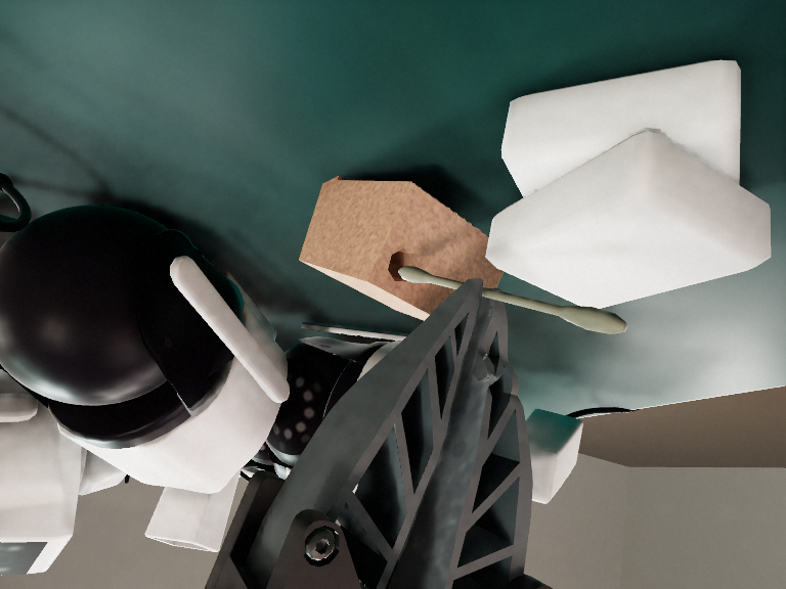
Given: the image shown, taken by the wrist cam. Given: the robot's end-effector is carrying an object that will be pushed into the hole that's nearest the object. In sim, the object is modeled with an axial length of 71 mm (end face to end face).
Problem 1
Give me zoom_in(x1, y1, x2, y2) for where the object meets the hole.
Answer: zoom_in(310, 170, 480, 340)
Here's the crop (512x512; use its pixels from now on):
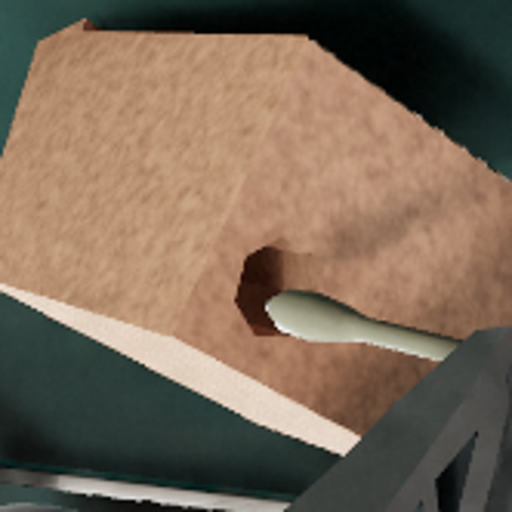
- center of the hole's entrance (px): x=277, y=288
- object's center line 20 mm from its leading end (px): x=407, y=340
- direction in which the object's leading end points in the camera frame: [-0.55, -0.18, 0.82]
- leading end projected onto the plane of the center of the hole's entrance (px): x=226, y=294
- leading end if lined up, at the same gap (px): x=326, y=300
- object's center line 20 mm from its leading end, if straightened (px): x=406, y=340
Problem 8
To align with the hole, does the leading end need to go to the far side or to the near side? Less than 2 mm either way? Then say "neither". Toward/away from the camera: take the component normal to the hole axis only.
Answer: far side
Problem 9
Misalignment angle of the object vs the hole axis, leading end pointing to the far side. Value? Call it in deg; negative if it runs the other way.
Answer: 0
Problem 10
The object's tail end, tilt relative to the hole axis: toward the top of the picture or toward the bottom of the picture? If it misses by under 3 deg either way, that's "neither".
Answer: neither
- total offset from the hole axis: 6.0 mm
